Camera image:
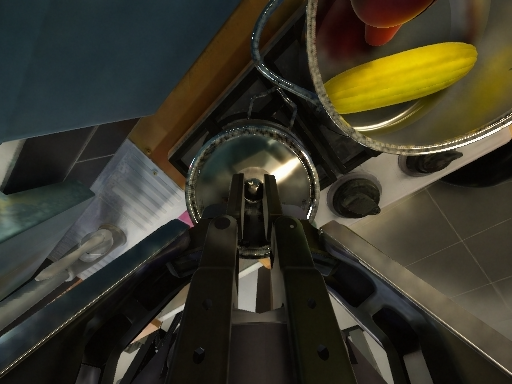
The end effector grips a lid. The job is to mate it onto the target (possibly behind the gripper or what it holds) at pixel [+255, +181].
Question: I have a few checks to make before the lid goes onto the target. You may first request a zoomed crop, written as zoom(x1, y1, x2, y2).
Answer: zoom(140, 40, 400, 300)
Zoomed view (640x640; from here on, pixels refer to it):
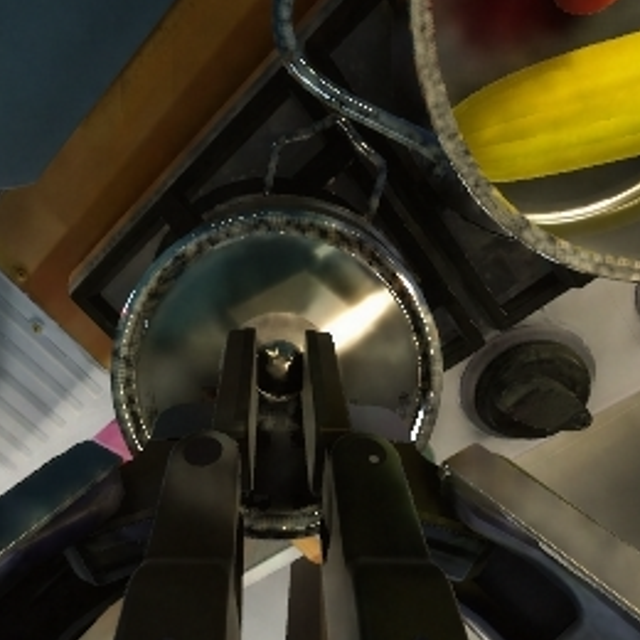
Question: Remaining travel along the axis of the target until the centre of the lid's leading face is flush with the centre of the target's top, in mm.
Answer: Hard to tell at this size: about 12 to 27 mm. A closer look would help.
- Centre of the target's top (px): (285, 347)
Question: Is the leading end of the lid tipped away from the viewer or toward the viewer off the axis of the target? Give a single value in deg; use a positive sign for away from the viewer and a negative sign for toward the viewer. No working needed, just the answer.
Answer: 27
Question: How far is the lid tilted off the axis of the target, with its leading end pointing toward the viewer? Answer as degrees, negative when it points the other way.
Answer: -27
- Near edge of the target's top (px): (326, 199)
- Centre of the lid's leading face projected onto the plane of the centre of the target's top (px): (284, 346)
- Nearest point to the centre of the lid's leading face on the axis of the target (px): (278, 373)
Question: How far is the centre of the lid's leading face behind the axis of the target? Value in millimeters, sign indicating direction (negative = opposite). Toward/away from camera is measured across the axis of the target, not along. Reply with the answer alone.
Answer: 0
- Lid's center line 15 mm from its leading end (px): (278, 370)
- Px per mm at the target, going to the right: 2.8
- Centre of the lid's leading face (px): (277, 372)
